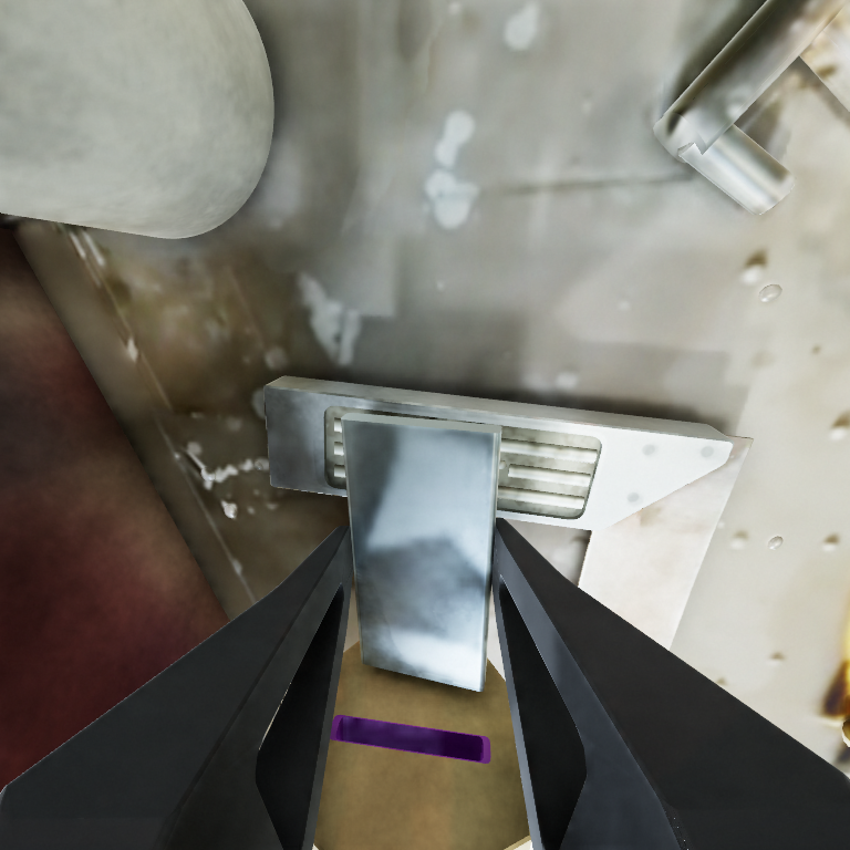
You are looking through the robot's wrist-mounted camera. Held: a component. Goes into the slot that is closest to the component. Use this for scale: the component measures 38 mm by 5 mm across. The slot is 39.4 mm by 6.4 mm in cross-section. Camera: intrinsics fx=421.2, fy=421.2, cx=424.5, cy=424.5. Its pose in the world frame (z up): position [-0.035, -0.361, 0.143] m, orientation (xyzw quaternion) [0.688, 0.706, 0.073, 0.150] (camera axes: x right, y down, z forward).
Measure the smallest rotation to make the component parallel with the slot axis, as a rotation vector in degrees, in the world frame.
[0, -3, -3]
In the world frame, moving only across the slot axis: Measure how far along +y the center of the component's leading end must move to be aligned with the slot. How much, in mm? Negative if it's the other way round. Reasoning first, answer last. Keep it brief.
Move right ≈ -2.3 mm, along [0.05, 1.00, -0.07]
Move farther from the camera ≈ -16.8 mm, along [0.00, -0.07, -1.00]
y: -2.3 × 1.0 + -16.8 × -0.07 = -1.1 mm
Answer: -1.1
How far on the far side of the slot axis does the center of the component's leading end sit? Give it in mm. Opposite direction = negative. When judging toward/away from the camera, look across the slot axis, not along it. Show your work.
Leading end at [421, 670], slot at [409, 738]
Gap along the axis ≈ 5.0 mm
Pushed straight in, it lands at [420, 682]
Its miss has a component of 55.9 px farther from the camera
Scale that way ≈ 3.33 px/mm
Offset = 55.9 / 3.33 = 16.8 mm
Answer: 16.8
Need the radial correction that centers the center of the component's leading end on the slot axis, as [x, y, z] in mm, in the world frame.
[0.0, -1.0, 16.9]
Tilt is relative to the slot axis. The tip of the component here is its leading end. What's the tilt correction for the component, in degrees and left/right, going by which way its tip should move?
3° left
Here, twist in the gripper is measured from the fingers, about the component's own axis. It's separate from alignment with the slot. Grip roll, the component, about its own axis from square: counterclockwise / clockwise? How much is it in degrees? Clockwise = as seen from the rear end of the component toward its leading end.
15 degrees clockwise
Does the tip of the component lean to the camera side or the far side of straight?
It leans to the far side, by 3°.
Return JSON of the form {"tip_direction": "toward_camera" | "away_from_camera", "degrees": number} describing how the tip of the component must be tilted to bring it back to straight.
{"tip_direction": "toward_camera", "degrees": 3}
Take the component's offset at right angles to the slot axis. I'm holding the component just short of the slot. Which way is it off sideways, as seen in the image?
Right.
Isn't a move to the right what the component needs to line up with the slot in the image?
No
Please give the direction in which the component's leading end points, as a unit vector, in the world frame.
[1.00, 0.01, -0.06]
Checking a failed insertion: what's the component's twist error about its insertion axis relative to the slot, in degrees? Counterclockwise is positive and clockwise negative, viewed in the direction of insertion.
-8°
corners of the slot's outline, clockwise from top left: [341, 716], [483, 737], [483, 762], [334, 739]
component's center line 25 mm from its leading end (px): [421, 605]
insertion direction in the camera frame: [-0.05, 0.95, 0.32]
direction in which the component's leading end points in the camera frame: [0.01, 0.93, 0.36]
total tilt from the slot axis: 4 degrees
